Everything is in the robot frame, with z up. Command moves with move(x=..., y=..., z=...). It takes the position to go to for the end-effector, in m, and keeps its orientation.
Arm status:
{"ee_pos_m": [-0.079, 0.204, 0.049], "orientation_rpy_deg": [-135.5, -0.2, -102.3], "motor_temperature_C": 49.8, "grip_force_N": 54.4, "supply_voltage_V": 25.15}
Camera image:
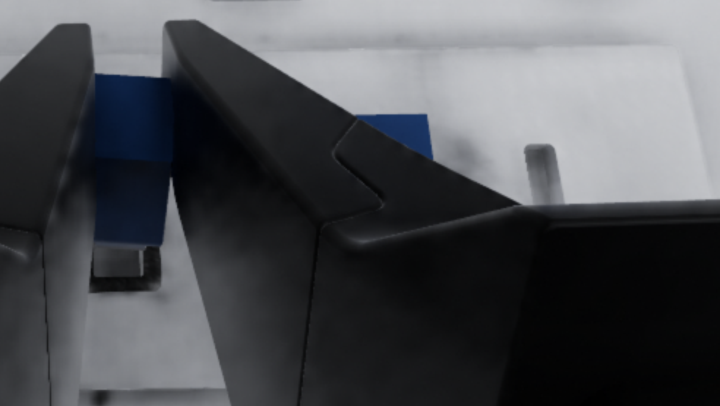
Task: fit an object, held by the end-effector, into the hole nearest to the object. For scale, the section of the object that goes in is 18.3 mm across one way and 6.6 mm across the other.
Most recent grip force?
54.4 N
